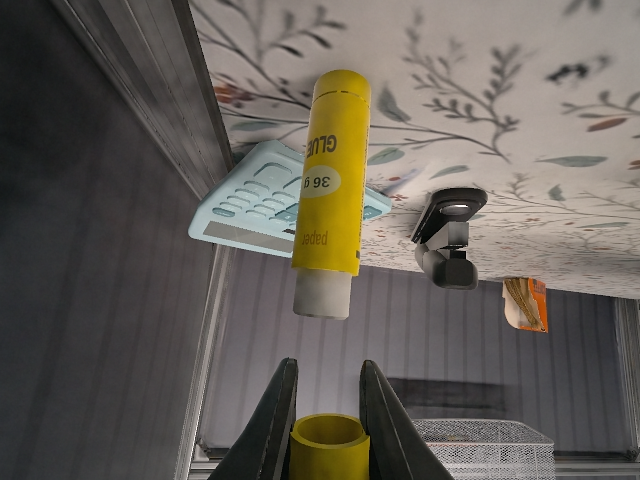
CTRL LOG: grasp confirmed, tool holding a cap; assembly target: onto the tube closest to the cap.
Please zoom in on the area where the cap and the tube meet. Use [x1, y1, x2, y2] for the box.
[190, 210, 460, 480]
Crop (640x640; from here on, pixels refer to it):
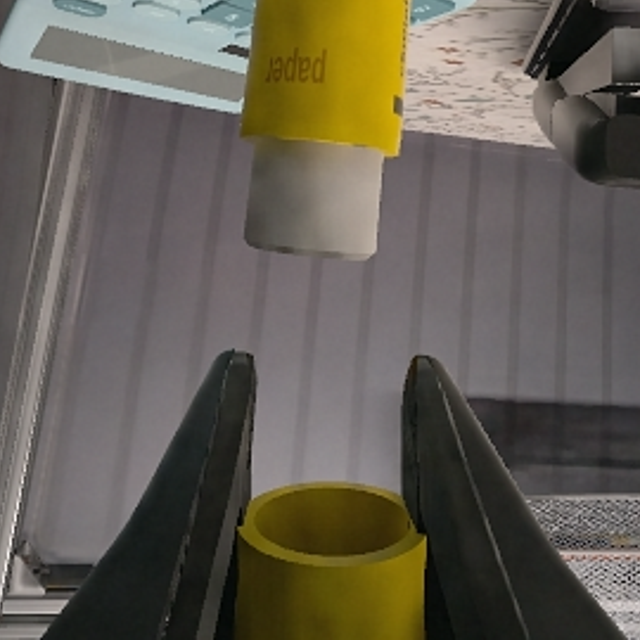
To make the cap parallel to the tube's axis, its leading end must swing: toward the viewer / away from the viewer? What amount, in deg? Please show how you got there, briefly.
Leading end at [332, 517]
10 mm back along its center line: [332, 604]
If it were straight, that would be at [325, 602]
The difference has a component of 1.9 px toward the viewer
At about 4.69 px/mm, that's 1.9 / 4.69 = 0.4 mm
Its tail end leans asin(0.4 / 10) = 2° that way, so its leading end points away from the viewer
=> Toward, 2 degrees
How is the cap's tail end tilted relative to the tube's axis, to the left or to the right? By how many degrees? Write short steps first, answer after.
Leading end at [332, 517]
10 mm back along its center line: [332, 604]
If it were straight, that would be at [325, 602]
The difference has a component of 7.8 px to the right
At about 7.64 px/mm, that's 7.8 / 7.64 = 1.0 mm
Its tail end leans asin(1.0 / 10) = 6° that way, so its leading end points to the left
=> Right, 6 degrees
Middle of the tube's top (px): [308, 251]
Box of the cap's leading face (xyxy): [236, 481, 428, 566]
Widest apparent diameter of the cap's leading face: 192 px
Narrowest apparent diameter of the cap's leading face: 84 px
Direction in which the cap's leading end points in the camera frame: [0.00, -0.97, 0.25]
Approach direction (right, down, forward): [0.10, -0.97, 0.20]
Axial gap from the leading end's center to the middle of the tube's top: 34.2 mm
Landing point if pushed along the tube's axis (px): [354, 256]
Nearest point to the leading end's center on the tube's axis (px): [283, 509]
